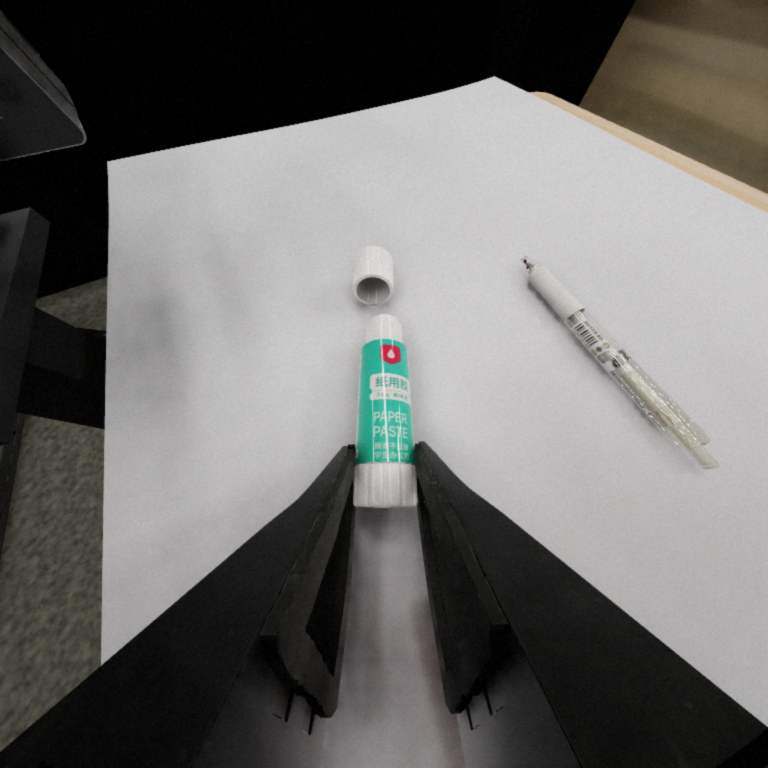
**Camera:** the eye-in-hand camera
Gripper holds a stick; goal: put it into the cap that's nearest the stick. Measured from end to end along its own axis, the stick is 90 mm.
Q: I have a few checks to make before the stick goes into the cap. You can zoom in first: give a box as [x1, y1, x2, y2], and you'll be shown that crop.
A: [270, 220, 500, 450]
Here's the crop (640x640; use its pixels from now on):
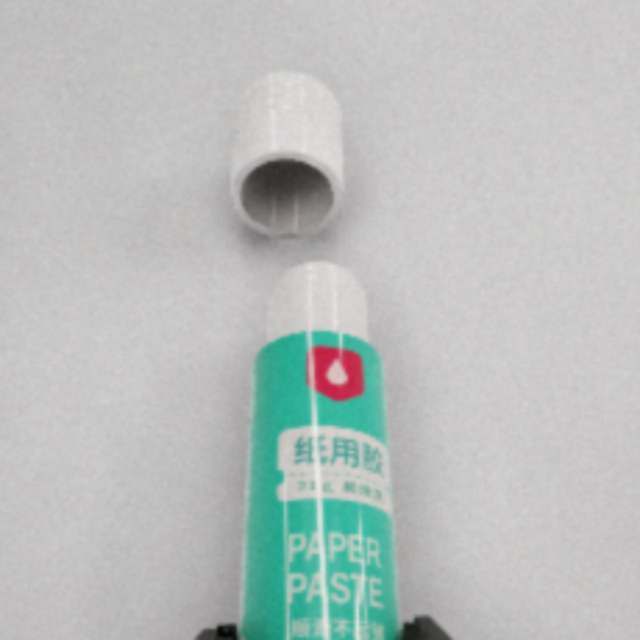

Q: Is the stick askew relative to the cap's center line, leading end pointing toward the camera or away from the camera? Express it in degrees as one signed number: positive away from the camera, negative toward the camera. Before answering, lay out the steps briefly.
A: If it were straight, the stick would be seen about 51° from end-on
It's seen about 49° from end-on
Its back end leans 51 - 49 = 2° toward the camera, so its leading end points away from the camera
=> 2

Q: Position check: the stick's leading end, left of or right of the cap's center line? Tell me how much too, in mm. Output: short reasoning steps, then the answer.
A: Leading end at (317, 292), cap at (287, 198)
Gap along the axis ≈ 28.0 mm
Pushed straight in, it lands at (316, 190)
Its miss has a component of 29.2 px right
Scale that way ≈ 4.49 px/mm
Offset = 29.2 / 4.49 = 6.5 mm
=> right, 6.5 mm

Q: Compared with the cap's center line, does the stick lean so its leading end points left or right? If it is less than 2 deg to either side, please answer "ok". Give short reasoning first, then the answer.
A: Leading end at (317, 292)
50 mm back along its center line: (319, 525)
If it were straight, that would be at (319, 529)
The difference has a component of 0.9 px left
At about 5.92 px/mm, that's 0.9 / 5.92 = 0.2 mm
Its back end leans asin(0.2 / 50) = 0° that way
=> ok

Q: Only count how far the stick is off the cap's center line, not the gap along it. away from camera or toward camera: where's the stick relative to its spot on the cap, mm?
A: toward camera, 2.4 mm

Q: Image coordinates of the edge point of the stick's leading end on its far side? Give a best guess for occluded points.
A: (316, 320)

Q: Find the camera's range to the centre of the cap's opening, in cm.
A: 15.2 cm

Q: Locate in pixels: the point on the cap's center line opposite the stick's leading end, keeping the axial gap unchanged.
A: (285, 299)

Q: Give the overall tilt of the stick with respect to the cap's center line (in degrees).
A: 3 deg
